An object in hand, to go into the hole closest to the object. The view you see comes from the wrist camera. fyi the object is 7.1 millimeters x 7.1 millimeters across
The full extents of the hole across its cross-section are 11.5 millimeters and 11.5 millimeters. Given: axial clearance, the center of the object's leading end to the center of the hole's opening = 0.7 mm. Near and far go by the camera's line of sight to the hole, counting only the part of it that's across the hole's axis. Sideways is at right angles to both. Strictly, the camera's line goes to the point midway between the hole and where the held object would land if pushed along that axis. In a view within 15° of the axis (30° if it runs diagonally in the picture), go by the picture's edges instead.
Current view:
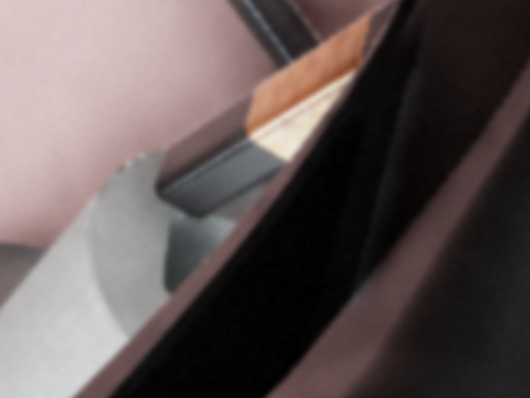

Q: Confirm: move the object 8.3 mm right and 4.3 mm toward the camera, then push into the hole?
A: No. Swing the object's rear end 10 degrees left, pivoting on its leading end. Roll it 6 degrees counterclockwise, as seen from its rear end. Then make that move, and push it straight in.

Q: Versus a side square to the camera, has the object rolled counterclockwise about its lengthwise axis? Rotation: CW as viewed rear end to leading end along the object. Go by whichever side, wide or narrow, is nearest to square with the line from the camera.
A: yes

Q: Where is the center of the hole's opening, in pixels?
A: (216, 264)

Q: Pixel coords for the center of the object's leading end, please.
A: (183, 183)

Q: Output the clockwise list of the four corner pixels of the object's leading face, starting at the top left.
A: (165, 141), (218, 170), (202, 226), (148, 196)

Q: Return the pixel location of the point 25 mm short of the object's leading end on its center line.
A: (319, 99)

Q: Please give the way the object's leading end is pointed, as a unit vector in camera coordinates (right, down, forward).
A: [-0.59, 0.42, 0.69]

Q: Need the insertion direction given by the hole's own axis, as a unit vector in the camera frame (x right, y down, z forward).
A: [-0.48, 0.56, 0.68]

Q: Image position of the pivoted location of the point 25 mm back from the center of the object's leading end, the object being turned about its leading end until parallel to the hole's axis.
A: (292, 62)

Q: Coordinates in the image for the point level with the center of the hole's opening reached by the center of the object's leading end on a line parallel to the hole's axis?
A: (181, 186)
